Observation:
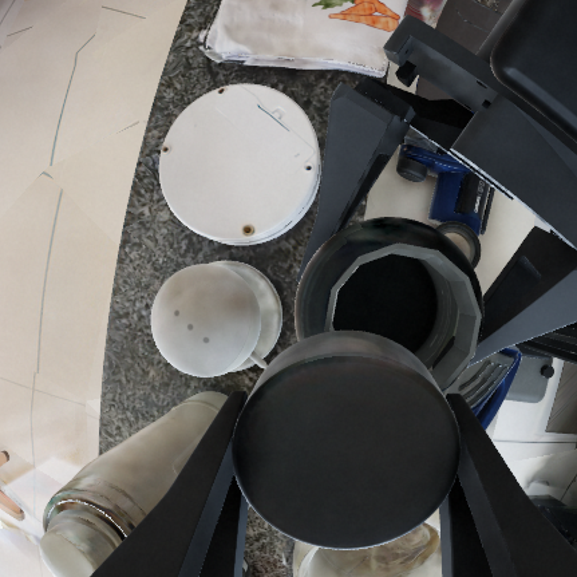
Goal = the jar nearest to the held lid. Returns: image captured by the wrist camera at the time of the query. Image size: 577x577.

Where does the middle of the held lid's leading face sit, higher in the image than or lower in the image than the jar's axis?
Lower

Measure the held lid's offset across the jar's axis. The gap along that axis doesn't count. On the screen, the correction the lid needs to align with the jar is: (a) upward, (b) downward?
(a) upward

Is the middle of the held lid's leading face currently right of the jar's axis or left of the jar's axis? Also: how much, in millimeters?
Left, 15.0 mm

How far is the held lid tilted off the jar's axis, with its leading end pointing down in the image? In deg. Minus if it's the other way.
-7

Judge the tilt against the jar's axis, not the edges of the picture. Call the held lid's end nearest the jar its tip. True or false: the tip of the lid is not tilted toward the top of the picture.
False
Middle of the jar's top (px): (405, 323)
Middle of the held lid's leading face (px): (346, 423)
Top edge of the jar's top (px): (405, 243)
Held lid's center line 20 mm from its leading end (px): (348, 466)
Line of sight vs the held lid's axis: 26°

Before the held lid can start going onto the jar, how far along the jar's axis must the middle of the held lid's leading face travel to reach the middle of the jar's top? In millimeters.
Hard to tell from nearly end-on: probably 4 to 16 mm. A look from the side would settle it.
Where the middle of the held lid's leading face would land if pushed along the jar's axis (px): (345, 412)
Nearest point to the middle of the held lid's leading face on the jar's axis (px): (411, 327)
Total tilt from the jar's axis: 7°
